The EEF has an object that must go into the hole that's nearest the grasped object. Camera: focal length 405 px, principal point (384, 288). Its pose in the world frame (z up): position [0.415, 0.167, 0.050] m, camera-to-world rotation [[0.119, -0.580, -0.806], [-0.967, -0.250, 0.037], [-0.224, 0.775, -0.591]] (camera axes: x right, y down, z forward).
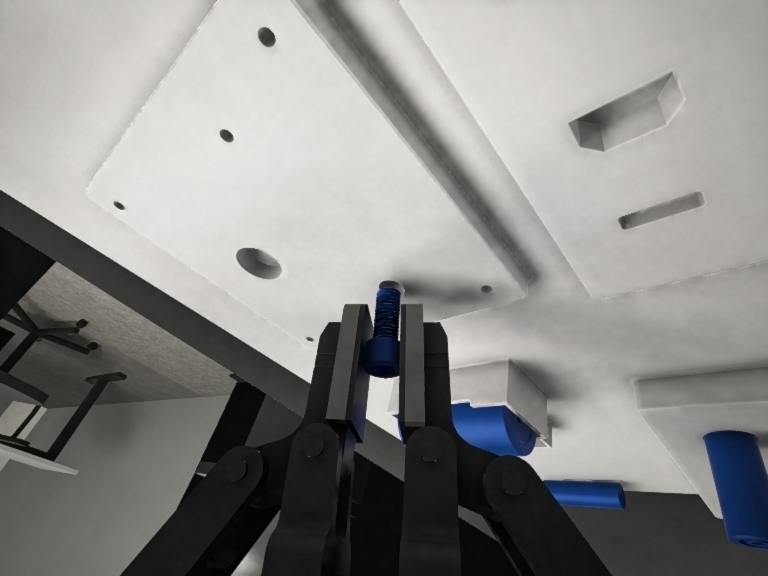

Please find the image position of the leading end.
(388, 293)
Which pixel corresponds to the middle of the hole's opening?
(391, 288)
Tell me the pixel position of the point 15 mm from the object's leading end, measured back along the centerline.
(386, 331)
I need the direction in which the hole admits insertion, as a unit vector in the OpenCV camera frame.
[0.22, -0.78, 0.59]
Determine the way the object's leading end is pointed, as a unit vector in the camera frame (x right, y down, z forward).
[0.07, -0.81, 0.59]
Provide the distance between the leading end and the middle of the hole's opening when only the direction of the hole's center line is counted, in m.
0.0033 m
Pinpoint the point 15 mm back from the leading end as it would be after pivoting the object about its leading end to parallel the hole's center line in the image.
(378, 329)
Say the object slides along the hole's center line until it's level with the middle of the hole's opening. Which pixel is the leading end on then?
(390, 285)
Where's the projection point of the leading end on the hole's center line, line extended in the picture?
(389, 296)
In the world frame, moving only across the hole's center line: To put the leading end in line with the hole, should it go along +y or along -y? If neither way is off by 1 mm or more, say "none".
none
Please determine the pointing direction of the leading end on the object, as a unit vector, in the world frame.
[0.00, 0.16, -0.99]
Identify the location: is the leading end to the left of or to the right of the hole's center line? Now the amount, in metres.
Left, 0.0006 m
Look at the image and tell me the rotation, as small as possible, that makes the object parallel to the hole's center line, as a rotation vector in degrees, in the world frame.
[-9, 0, 0]
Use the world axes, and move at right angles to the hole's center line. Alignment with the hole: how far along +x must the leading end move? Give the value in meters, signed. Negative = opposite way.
-0.0017
